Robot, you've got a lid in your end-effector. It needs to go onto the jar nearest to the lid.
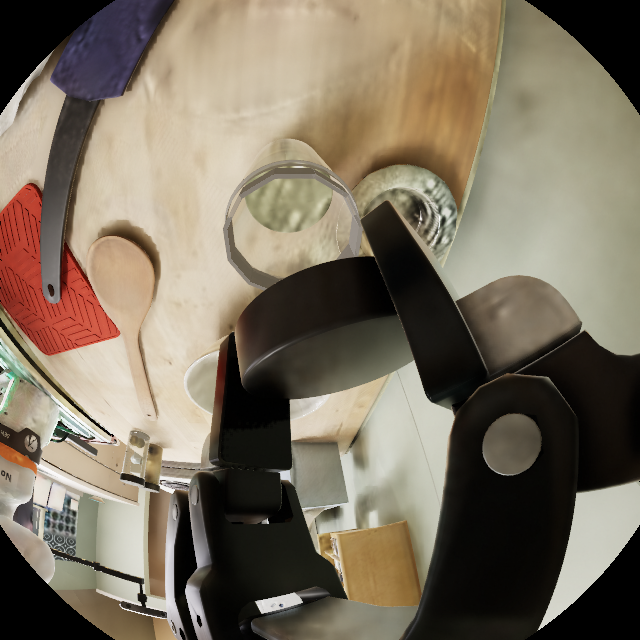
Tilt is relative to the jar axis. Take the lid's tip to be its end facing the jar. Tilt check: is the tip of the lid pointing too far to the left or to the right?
left
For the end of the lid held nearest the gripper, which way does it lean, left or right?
right
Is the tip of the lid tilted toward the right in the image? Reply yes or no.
no
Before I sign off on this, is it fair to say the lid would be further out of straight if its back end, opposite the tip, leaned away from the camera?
Yes
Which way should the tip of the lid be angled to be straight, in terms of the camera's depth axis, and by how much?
Away from the camera, 18°
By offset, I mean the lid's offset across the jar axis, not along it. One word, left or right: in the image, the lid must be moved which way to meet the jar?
left
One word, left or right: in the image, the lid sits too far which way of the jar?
right
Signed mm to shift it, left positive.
6.4 mm
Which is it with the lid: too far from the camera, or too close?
Too far from the camera, 11.9 mm.
